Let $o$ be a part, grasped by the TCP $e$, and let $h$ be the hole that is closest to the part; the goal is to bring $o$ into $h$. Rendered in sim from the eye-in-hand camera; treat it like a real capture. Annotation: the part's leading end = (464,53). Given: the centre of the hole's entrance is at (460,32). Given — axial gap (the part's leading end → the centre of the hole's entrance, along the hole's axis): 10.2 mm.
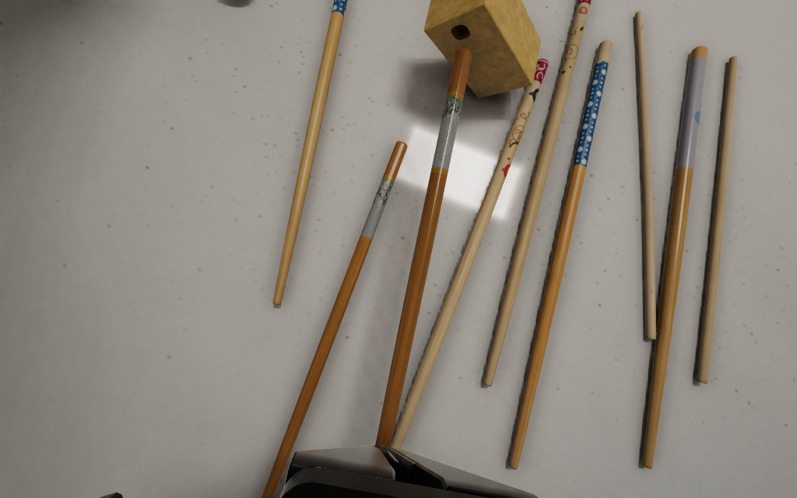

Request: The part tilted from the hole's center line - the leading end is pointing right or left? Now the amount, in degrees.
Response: left, 0.5°
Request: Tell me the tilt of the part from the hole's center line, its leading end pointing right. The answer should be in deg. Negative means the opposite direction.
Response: -0.5
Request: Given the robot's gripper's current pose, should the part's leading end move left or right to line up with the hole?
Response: left
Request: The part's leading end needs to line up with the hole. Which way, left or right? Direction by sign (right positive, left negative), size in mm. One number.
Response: -4
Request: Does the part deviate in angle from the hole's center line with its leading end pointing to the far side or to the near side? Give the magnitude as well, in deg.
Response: near side, 1.1°
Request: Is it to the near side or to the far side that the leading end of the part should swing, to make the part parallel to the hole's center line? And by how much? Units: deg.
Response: far side, 1.1°
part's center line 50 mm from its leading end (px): (442,157)
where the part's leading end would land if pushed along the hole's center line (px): (468,33)
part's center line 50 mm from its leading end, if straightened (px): (441,156)
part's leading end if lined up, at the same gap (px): (456,52)
